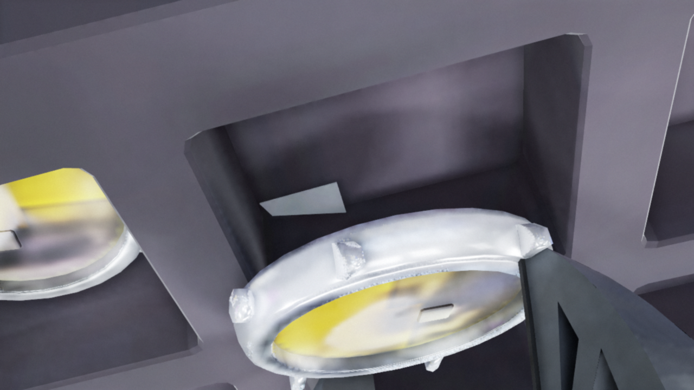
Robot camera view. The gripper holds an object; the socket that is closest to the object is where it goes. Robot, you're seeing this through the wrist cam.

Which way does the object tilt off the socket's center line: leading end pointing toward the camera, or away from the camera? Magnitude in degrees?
10.6° toward
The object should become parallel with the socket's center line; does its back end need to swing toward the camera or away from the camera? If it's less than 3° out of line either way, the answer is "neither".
Toward
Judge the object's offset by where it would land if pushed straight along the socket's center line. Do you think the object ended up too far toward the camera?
No
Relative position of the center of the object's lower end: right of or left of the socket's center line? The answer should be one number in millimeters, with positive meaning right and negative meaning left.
-5.2
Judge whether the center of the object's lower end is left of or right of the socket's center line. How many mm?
5.2 mm left
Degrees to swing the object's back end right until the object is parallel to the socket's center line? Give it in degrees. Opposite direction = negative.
-0.6
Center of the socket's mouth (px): (403, 208)
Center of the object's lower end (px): (390, 280)
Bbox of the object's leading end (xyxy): [233, 202, 542, 337]
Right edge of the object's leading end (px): (543, 241)
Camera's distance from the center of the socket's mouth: 13.7 cm
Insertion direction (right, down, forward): [-0.16, -0.77, 0.62]
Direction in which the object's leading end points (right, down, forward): [-0.20, -0.86, 0.47]
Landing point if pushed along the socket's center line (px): (381, 243)
